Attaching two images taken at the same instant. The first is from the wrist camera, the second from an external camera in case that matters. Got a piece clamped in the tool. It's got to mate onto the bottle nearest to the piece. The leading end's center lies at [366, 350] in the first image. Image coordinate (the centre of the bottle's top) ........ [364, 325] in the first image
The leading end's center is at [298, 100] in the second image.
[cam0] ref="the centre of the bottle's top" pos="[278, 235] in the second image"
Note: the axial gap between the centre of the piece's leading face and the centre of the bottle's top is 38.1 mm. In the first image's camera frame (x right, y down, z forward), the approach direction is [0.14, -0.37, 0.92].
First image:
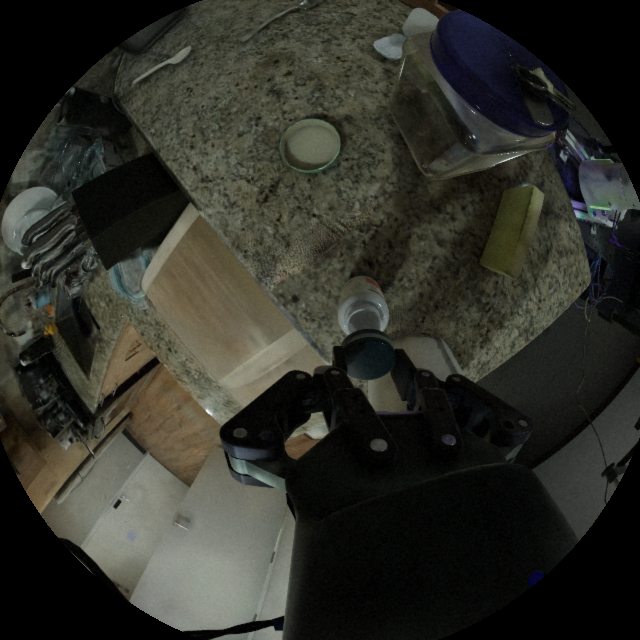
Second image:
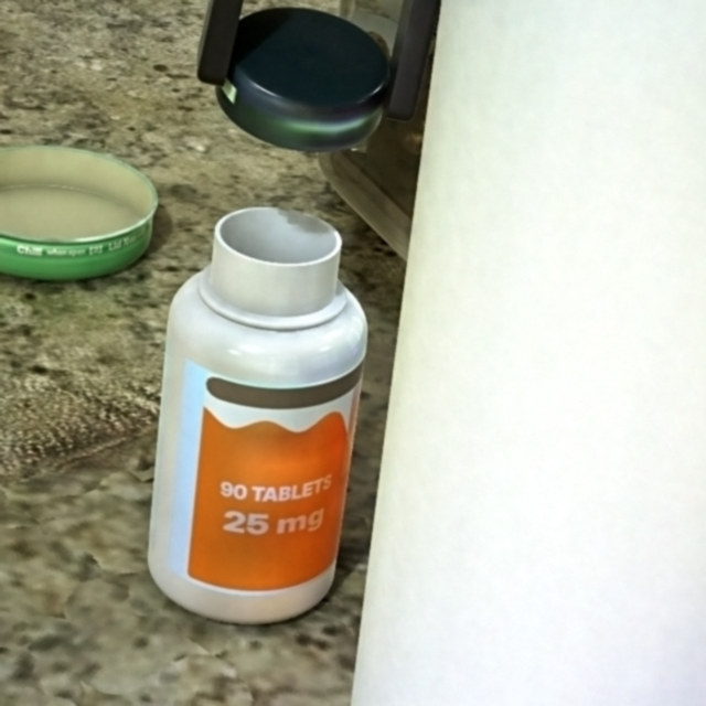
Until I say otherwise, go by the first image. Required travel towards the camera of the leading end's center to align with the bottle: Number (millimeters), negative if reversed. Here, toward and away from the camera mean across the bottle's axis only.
3.2

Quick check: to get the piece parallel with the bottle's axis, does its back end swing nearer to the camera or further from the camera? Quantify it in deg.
14° nearer
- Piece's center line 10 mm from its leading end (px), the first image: [367, 359]
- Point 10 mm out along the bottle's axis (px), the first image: [364, 330]
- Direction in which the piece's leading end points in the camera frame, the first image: [0.08, -0.57, 0.82]
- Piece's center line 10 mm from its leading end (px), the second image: [305, 66]
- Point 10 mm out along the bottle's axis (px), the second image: [282, 199]
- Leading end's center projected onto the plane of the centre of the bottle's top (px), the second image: [282, 241]
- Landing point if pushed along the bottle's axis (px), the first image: [365, 329]
